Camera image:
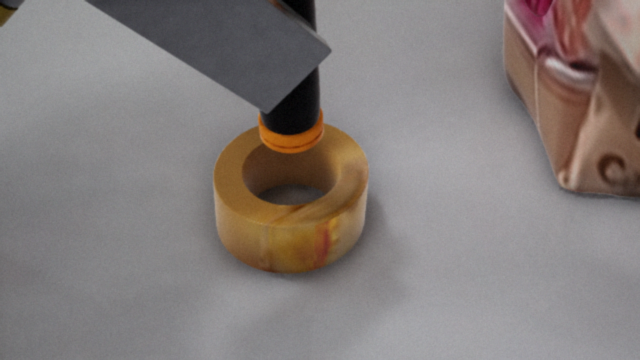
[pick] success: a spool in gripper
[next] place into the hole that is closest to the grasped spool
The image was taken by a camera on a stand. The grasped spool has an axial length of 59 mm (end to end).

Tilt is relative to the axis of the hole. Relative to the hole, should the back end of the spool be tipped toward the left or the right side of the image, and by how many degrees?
Toward the right side, 3 degrees

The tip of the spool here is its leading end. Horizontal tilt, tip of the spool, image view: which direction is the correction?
Left

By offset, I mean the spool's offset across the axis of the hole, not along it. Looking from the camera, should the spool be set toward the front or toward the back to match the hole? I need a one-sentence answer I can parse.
It should be set toward the front.

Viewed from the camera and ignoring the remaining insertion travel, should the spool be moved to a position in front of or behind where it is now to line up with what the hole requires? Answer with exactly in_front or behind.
in_front

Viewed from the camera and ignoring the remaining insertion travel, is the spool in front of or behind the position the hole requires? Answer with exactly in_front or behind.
behind
